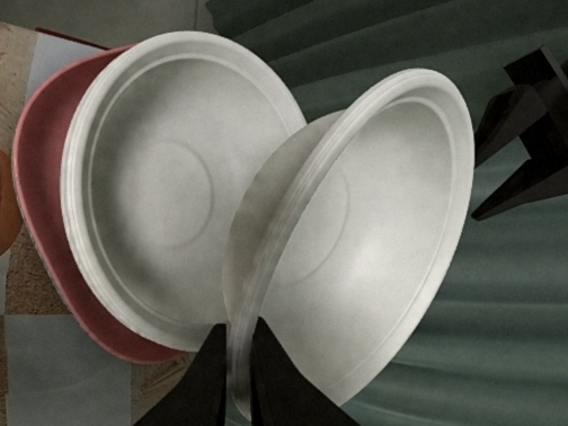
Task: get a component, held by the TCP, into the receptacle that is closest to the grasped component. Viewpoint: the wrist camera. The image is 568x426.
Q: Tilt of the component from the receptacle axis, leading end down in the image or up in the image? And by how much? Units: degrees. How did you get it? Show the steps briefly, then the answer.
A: Leading end at (304, 226)
30 mm back along its center line: (362, 257)
If it were straight, that would be at (368, 225)
The difference has a component of 31.6 px down in the image
At about 2.74 px/mm, that's 31.6 / 2.74 = 11.5 mm
Its rear end leans asin(11.5 / 30) = 23° that way, so its leading end points up in the image
Final answer: 23° up
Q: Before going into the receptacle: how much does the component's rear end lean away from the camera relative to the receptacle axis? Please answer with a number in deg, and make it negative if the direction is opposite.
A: -3
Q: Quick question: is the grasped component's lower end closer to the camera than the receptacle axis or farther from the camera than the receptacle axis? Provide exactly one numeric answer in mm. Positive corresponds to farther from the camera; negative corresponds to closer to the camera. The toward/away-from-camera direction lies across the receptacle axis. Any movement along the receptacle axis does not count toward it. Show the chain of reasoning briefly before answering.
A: Leading end at (304, 226), receptacle at (228, 187)
Gap along the axis ≈ 23.5 mm
Pushed straight in, it lands at (262, 226)
Its miss has a component of 32.3 px farther from the camera
Scale that way ≈ 1.65 px/mm
Offset = 32.3 / 1.65 = 19.6 mm
Final answer: +19.6
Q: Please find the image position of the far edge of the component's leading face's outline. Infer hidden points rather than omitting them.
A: (355, 222)
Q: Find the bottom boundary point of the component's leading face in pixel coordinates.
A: (280, 307)
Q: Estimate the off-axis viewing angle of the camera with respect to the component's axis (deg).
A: 55
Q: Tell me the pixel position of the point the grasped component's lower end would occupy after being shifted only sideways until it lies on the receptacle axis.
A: (270, 183)
